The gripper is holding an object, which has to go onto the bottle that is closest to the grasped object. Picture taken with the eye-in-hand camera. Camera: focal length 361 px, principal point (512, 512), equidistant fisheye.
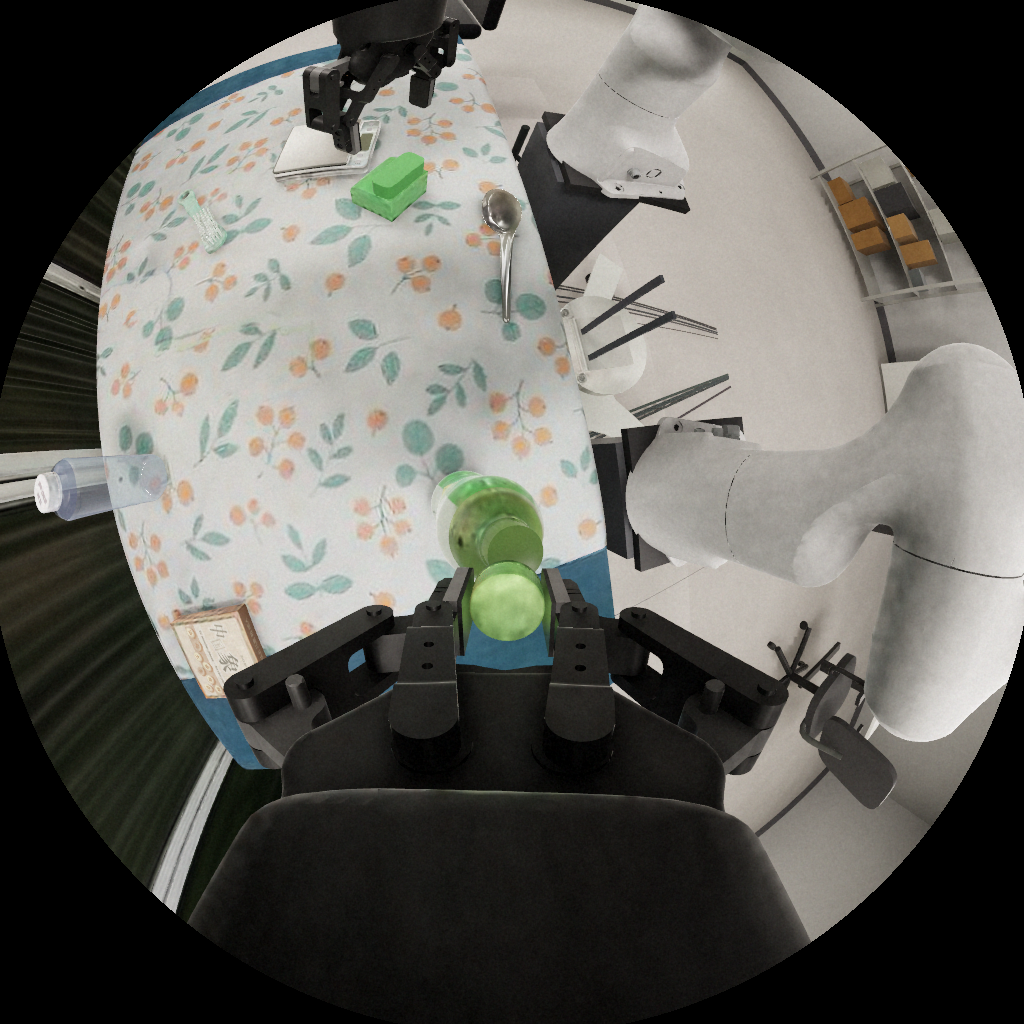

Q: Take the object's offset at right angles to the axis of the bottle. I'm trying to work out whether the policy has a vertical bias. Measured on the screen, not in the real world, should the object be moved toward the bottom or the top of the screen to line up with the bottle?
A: Top
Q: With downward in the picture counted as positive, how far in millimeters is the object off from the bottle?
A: +16.3 mm
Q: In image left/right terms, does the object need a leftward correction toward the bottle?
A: No
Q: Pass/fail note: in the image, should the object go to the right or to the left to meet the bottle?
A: To the right
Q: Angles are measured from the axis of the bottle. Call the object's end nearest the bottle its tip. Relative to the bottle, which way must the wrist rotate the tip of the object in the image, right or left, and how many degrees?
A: Left, 14 degrees
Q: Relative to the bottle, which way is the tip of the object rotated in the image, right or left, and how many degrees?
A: Right, 14 degrees
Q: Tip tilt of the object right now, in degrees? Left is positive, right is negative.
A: -14°
